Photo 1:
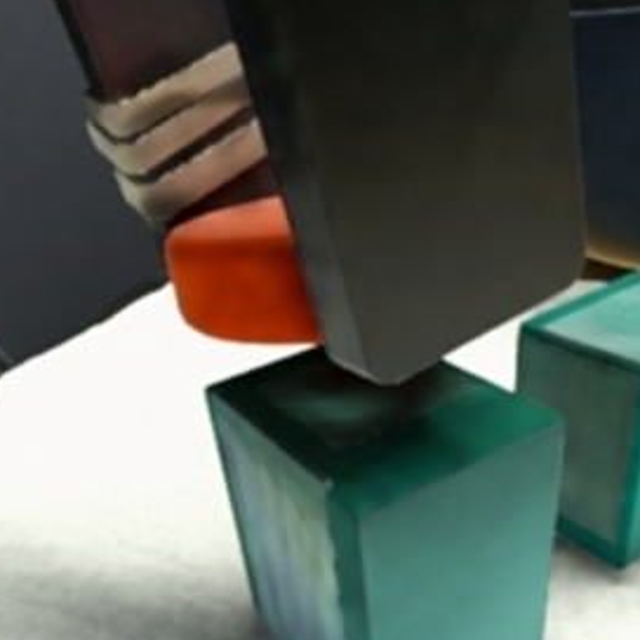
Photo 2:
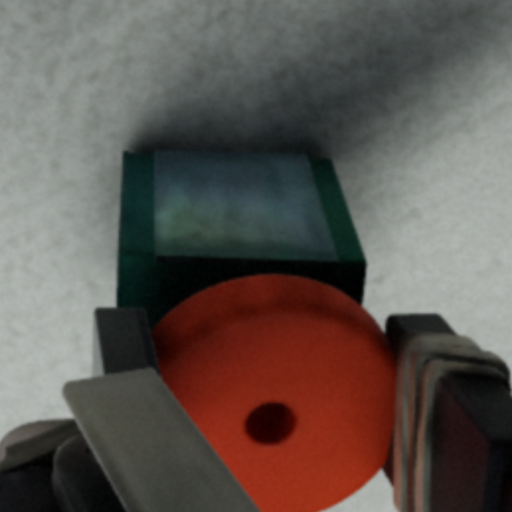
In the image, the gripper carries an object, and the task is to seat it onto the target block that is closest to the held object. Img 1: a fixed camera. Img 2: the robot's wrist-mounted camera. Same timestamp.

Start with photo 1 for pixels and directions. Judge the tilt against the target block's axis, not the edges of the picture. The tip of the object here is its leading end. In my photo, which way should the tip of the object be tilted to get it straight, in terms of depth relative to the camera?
Away from the camera
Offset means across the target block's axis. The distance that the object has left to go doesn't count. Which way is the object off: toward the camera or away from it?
Away from the camera, 2.4 mm.
